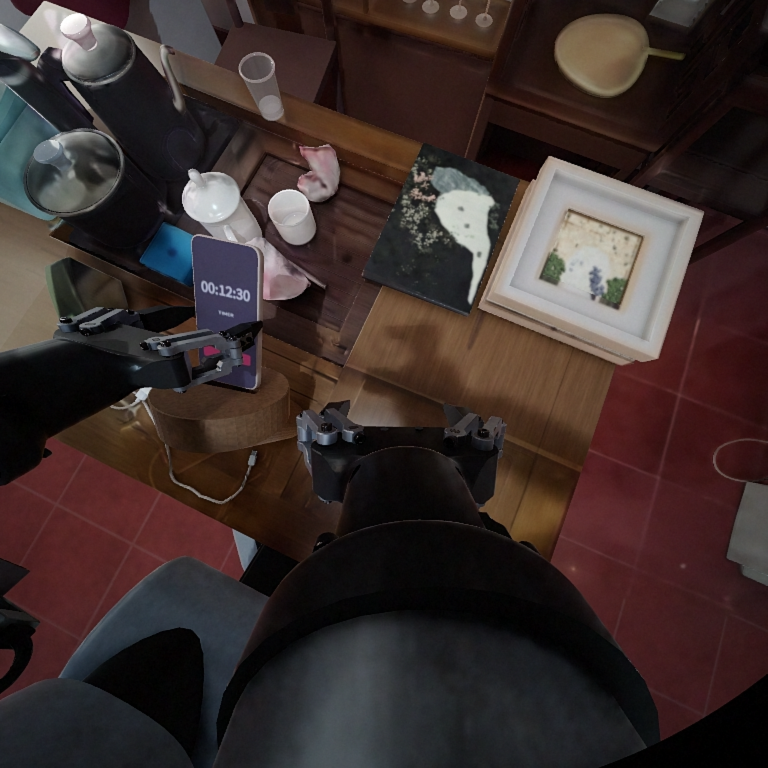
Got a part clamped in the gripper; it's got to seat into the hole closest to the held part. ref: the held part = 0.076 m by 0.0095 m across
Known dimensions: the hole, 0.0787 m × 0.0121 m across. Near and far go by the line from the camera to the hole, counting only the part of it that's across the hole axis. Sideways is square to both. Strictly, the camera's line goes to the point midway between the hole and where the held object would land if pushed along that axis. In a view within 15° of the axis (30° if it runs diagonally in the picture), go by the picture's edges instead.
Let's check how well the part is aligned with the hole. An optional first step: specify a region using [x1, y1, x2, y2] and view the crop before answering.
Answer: [80, 170, 320, 410]
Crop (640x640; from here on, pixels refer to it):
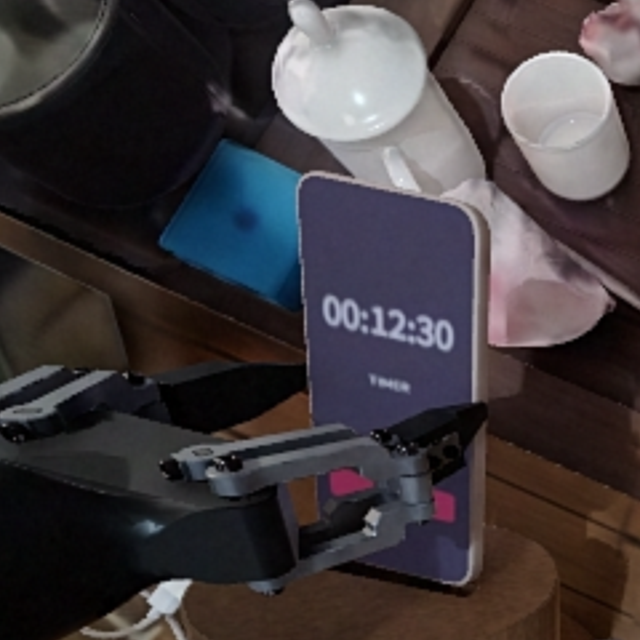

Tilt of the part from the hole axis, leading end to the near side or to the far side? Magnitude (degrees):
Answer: near side, 3°

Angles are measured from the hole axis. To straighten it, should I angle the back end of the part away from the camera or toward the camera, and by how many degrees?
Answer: Toward the camera, 3 degrees

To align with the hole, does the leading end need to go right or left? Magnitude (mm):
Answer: left, 3 mm

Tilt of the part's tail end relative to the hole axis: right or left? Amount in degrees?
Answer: right, 4°

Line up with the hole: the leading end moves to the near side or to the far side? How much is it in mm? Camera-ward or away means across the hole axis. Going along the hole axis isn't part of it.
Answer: Hard to tell from this view: somewhere between 5 mm to the near side and 7 mm to the far side. I'd look again from closer, or from another side.
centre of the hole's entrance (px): (393, 575)
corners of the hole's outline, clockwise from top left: (301, 564), (322, 553), (482, 586), (467, 598)
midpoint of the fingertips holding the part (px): (408, 387)
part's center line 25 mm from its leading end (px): (400, 520)
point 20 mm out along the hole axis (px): (388, 536)
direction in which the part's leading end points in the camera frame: [-0.20, 0.92, 0.34]
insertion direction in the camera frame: [-0.16, 0.89, 0.42]
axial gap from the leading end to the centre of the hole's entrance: 1 mm
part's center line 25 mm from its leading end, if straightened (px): (395, 521)
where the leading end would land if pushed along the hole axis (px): (401, 571)
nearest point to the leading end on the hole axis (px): (393, 574)
